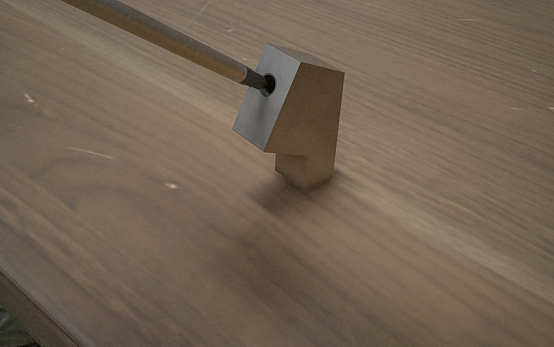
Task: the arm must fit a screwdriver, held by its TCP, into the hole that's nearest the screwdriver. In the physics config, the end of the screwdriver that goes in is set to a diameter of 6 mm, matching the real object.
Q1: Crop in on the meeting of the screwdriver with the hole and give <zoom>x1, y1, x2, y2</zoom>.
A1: <zoom>210, 30, 310, 130</zoom>
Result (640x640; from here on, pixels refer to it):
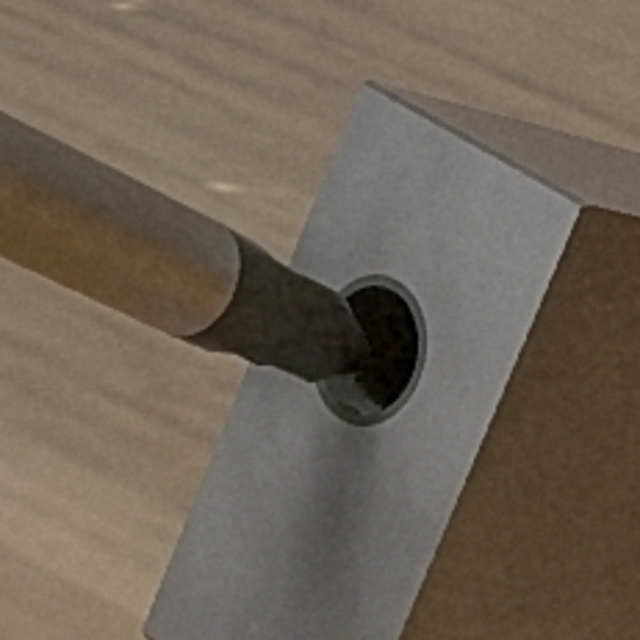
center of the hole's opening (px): (368, 350)
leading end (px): (358, 358)
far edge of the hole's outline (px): (321, 341)
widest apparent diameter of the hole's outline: 131 px
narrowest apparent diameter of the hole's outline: 96 px
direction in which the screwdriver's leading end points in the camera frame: [0.57, 0.17, 0.80]
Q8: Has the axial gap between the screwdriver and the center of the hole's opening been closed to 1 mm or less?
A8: yes
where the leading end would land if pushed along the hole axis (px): (361, 359)
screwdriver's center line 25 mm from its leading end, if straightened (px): (5, 290)
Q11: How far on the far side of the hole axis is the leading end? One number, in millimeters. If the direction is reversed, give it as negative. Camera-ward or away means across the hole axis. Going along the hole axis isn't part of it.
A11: +0.4
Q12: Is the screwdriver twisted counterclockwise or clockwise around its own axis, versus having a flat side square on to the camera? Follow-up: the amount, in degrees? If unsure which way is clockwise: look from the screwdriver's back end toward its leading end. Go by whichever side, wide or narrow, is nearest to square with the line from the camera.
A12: counterclockwise, 5°
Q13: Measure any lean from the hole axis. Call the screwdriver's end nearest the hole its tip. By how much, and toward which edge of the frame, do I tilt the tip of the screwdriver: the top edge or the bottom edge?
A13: 9° toward the top edge
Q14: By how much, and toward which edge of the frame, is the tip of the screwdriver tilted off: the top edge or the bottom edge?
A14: 9° toward the bottom edge
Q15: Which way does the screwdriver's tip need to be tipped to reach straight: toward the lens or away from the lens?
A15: Toward the lens, by 3°.
